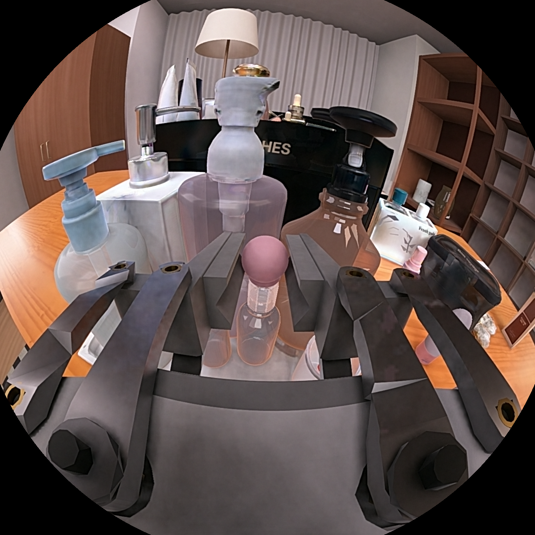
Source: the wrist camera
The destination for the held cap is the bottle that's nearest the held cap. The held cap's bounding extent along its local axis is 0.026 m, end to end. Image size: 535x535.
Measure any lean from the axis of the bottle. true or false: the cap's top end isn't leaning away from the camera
true
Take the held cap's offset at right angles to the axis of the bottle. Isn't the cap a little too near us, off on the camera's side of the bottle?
No
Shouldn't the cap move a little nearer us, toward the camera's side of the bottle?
Yes
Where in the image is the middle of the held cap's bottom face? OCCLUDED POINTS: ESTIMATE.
(264, 274)
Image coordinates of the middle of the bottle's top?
(264, 279)
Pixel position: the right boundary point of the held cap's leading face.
(280, 275)
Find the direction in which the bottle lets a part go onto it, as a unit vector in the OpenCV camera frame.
[-0.11, 0.77, 0.63]
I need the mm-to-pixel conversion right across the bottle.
1.7
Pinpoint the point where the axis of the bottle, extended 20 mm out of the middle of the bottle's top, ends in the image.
(267, 251)
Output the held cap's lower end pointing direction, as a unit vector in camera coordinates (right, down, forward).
[-0.03, 0.66, 0.75]
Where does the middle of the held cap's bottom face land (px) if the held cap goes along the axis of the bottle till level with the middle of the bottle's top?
(264, 276)
